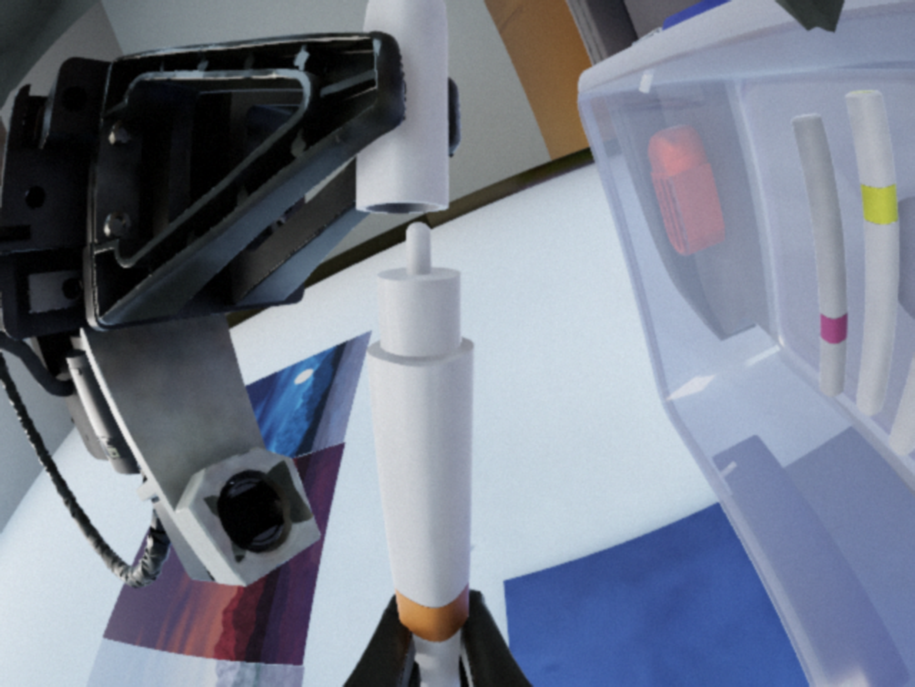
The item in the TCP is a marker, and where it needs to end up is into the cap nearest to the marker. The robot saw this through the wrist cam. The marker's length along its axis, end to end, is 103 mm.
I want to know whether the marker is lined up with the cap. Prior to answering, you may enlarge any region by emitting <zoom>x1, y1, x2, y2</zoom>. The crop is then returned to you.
<zoom>120, 70, 650, 600</zoom>
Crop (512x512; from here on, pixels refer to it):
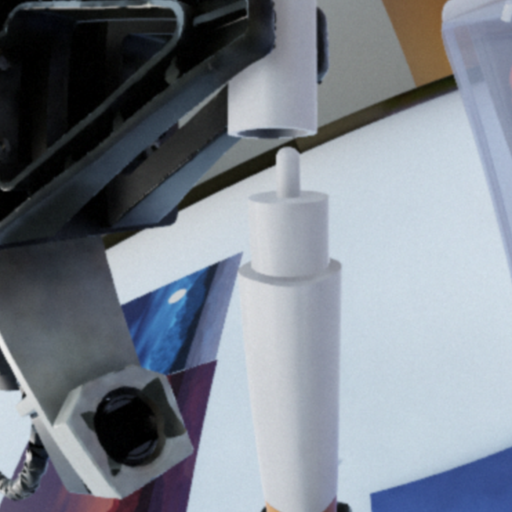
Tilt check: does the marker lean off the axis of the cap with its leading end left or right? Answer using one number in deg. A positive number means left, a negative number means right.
1
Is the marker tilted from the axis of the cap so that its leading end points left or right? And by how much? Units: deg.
1° left
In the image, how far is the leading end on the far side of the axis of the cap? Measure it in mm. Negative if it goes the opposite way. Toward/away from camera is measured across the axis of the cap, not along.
-13
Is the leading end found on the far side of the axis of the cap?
No
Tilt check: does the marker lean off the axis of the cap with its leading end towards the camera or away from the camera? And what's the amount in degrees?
9° towards
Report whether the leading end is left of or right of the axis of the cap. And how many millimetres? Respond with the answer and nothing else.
2 mm right
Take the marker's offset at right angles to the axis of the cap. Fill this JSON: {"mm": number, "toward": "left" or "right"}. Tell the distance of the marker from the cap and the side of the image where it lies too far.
{"mm": 2, "toward": "right"}
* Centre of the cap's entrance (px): (272, 133)
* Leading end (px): (287, 146)
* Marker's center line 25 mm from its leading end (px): (292, 329)
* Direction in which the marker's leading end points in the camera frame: [0.00, -0.94, -0.33]
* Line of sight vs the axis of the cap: 82°
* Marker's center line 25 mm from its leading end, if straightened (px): (291, 341)
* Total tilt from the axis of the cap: 9°
